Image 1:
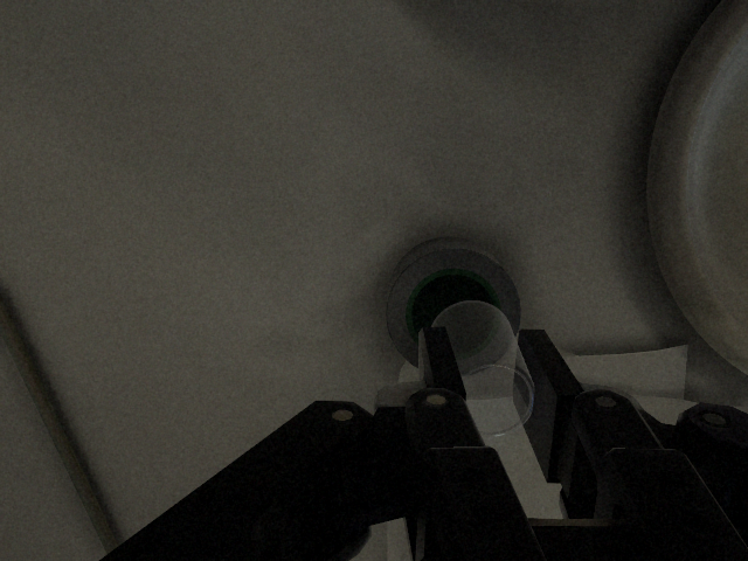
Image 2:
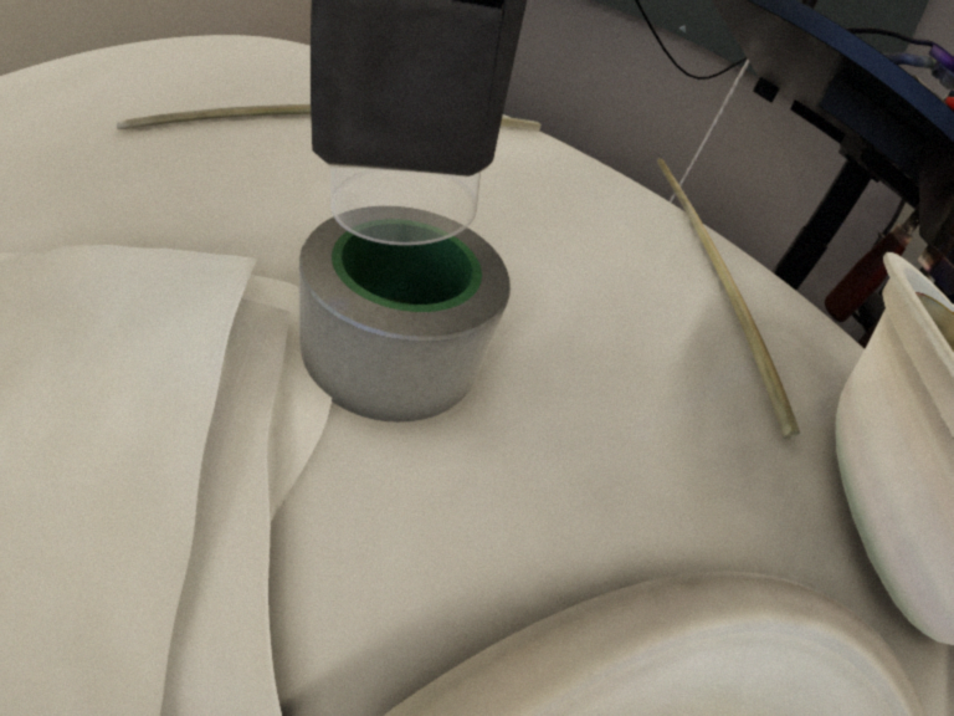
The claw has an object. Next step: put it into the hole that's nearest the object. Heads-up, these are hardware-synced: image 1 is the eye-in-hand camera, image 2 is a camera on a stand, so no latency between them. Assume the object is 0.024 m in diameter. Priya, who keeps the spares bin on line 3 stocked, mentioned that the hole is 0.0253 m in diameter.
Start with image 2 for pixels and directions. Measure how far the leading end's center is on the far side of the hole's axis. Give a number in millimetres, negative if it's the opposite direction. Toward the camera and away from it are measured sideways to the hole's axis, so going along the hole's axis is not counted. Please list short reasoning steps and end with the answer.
Image 2: leading end at [404, 201], hole at [408, 259]
Image 1: leading end at [470, 339], hole at [453, 315]
Let g be the gap along the axis, d the offset away from image 2's camera, and s the offset to the right in image 2
s ≈ -2.8 mm
In image 2 it looks 9.4 mm out along the axis: 0.81 g + 0.58 d + 0.01 s = 9.4
In image 1 it looks 2.7 mm across the axis (right is positive): -0.93 d + 0.36 s = 2.7
Solving: g = 14.5 mm, d = -4.0 mm
Answer: -4.0
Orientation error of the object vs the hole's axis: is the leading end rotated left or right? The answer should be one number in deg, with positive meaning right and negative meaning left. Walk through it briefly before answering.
Leading end at [404, 201]
10 mm back along its center line: [407, 147]
If it were straight, that would be at [415, 146]
The difference has a component of 7.9 px left
At about 6.53 px/mm, that's 7.9 / 6.53 = 1.2 mm
Its rear end leans asin(1.2 / 10) = 7° that way, so its leading end points right
Answer: 7
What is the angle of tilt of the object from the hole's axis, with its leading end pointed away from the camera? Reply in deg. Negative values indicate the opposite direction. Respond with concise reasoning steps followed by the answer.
Leading end at [404, 201]
10 mm back along its center line: [407, 147]
If it were straight, that would be at [415, 146]
The difference has a component of 1.6 px toward the camera
At about 2.39 px/mm, that's 1.6 / 2.39 = 0.7 mm
Its rear end leans asin(0.7 / 10) = 4° that way, so its leading end points away from the camera
Answer: 4
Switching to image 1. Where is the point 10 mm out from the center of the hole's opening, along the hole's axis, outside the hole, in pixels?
[455, 324]
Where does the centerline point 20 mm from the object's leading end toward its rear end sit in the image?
[482, 372]
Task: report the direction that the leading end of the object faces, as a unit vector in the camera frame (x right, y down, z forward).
[-0.02, -0.34, 0.94]
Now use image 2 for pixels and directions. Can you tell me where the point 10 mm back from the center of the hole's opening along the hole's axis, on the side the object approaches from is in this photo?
[417, 215]
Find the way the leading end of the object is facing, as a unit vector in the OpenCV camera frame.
[-0.14, 0.62, 0.77]
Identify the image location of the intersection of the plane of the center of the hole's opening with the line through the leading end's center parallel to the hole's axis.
[391, 269]
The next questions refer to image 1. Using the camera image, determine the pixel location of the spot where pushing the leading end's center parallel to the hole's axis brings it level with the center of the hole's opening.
[465, 325]
